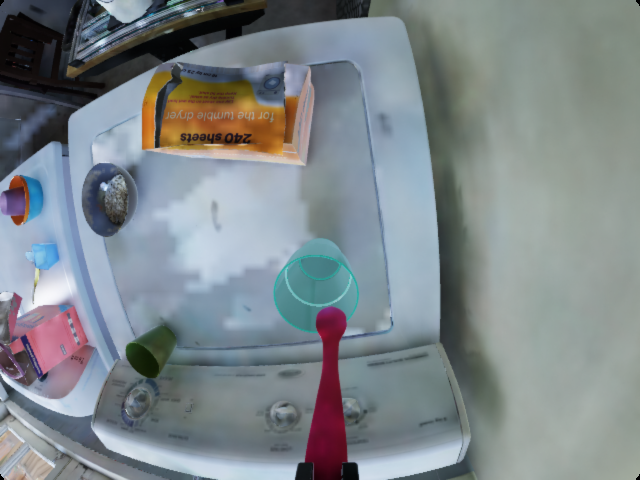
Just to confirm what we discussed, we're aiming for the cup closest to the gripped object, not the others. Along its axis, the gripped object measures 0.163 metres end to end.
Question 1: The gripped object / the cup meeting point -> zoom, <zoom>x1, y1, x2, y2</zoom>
<zoom>230, 150, 450, 370</zoom>
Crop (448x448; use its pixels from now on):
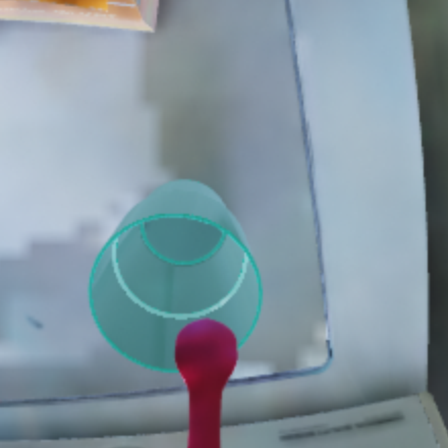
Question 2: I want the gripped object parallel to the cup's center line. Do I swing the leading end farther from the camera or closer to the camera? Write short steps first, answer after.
If it were straight, the gripped object would be seen about 26° from end-on
It's seen about 33° from end-on
Its tail end leans 33 - 26 = 7° farther from the camera, so its leading end points closer to the camera
Answer: farther
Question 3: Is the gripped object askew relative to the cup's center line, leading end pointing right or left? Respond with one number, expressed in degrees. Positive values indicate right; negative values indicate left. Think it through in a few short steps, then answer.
Leading end at x=207, y=320
50 mm back along its center line: x=204, y=394
If it were straight, that would be at x=207, y=380
The difference has a component of 1.5 px left
At about 2.83 px/mm, that's 1.5 / 2.83 = 0.5 mm
Its tail end leans asin(0.5 / 50) = 1° that way, so its leading end points right
Answer: 1
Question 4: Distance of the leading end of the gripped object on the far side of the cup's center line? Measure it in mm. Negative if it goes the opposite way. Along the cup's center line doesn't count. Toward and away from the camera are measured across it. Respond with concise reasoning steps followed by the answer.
Leading end at x=207, y=320, cup at x=174, y=298
Gap along the axis ≈ 32.8 mm
Pushed straight in, it lands at x=207, y=291
Its miss has a component of 8.6 px closer to the camera
Scale that way ≈ 1.87 px/mm
Offset = 8.6 / 1.87 = 4.6 mm
Answer: -4.6
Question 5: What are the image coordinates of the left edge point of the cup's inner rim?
x=91, y=291
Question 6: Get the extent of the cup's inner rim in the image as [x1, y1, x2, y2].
[92, 217, 258, 370]
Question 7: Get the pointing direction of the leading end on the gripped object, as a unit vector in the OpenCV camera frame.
[0.05, -0.32, 0.95]
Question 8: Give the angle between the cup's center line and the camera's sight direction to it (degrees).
23°
